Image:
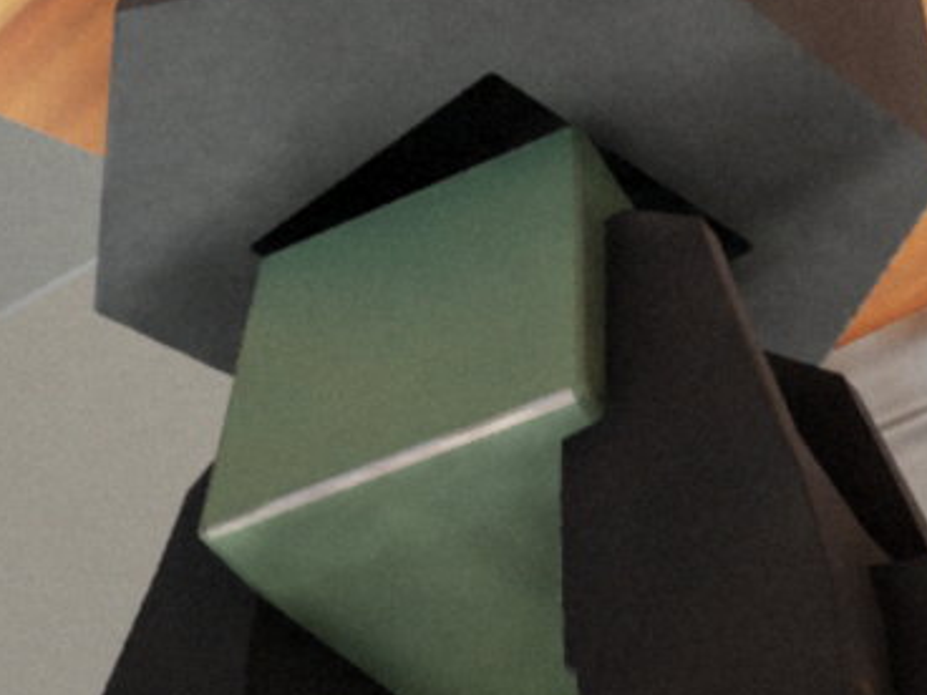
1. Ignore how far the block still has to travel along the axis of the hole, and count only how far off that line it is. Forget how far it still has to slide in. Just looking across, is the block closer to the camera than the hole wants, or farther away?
farther away
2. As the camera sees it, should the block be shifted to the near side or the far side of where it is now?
the near side
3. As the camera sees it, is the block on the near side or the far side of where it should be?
the far side
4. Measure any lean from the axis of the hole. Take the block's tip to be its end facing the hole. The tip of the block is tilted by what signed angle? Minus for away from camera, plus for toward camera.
-11.6°
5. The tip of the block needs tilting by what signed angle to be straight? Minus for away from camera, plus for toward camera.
+11.6°
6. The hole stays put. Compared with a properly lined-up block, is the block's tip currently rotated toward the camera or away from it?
The tip is rotated 11.6° away from the camera.
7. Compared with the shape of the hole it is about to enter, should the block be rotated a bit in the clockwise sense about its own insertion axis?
No
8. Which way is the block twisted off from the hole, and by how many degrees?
Clockwise, 17.6°
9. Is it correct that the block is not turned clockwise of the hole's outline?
No
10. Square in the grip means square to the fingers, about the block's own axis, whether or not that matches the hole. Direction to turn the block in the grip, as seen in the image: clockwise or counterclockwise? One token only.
counterclockwise
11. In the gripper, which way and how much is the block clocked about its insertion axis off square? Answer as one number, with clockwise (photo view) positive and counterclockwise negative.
8.4°
